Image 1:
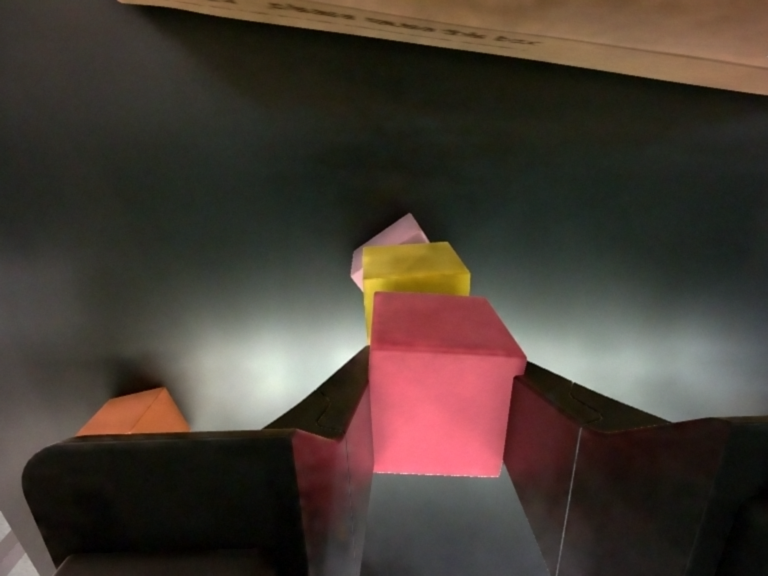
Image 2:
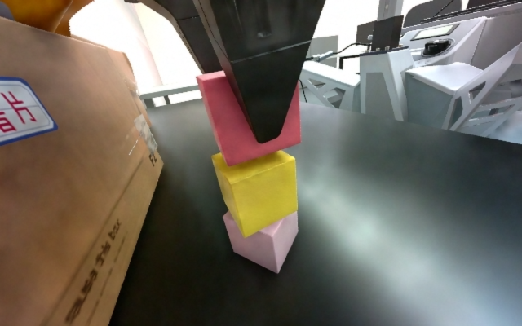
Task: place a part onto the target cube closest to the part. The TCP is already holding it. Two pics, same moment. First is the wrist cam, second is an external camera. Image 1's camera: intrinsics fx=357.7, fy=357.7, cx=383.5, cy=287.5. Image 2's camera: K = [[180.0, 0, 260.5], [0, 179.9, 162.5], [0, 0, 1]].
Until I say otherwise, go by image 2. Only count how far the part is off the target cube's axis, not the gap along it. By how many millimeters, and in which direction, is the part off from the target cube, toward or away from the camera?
2.6 mm away from the camera

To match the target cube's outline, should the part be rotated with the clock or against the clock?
against

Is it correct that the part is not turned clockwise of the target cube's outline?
No

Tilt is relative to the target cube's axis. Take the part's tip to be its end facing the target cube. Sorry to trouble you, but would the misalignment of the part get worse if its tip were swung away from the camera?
Yes

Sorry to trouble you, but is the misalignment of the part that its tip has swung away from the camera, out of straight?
Yes

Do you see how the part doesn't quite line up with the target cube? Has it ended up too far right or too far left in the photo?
It's ended up too far right.

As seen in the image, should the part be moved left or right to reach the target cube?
Left
